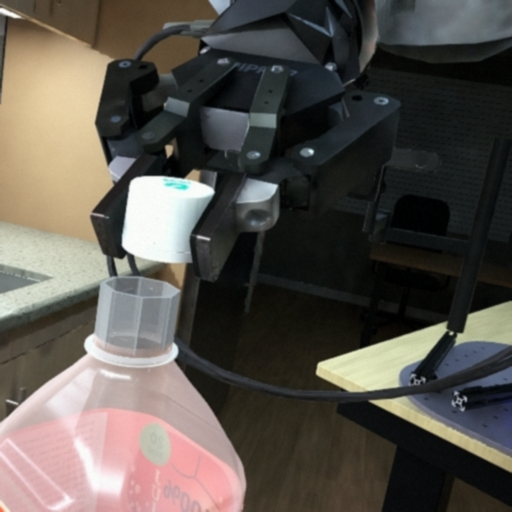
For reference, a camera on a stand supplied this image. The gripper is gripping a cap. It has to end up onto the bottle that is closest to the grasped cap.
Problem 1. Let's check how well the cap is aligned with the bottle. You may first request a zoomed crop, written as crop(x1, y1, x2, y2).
crop(70, 140, 270, 340)
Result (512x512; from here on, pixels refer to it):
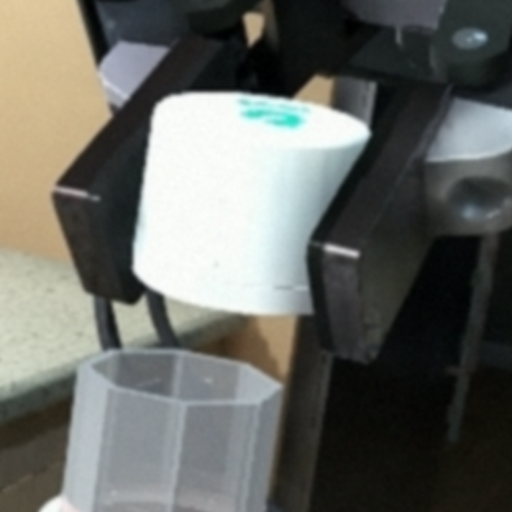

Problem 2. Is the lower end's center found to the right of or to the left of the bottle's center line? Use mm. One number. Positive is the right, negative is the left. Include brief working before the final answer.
Lower end at x=249, y=276, bottle at x=182, y=375
Gap along the axis ≈ 12.5 mm
Pushed straight on, it lands at x=237, y=360
Its miss has a component of 52.0 px to the right
Scale that way ≈ 7.29 px/mm
Offset = 52.0 / 7.29 = 7.1 mm
Answer: 7.1

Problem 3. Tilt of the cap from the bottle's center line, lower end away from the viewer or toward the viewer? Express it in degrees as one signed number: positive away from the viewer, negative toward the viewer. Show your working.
If it were straight, the cap would be seen about 79° from end-on
It's seen about 72° from end-on
Its rear end leans 79 - 72 = 7° toward the viewer, so its lower end points away from the viewer
Answer: 7

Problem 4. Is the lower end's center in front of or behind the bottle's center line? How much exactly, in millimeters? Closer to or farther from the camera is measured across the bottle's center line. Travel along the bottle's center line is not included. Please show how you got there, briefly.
Lower end at x=249, y=276, bottle at x=182, y=375
Gap along the axis ≈ 12.5 mm
Pushed straight on, it lands at x=237, y=360
Its miss has a component of 21.7 px away from the viewer
Scale that way ≈ 1.85 px/mm
Offset = 21.7 / 1.85 = 11.7 mm
Answer: Behind, 11.7 mm

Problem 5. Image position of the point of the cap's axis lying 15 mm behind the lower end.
x=260, y=174

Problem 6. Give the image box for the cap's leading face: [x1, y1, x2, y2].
[132, 241, 362, 316]

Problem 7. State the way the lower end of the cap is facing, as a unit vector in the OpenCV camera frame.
[-0.15, 0.94, 0.31]

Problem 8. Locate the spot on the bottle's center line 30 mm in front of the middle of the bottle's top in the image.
x=213, y=155

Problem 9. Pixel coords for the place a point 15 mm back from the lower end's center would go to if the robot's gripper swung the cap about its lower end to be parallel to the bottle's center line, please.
x=264, y=172
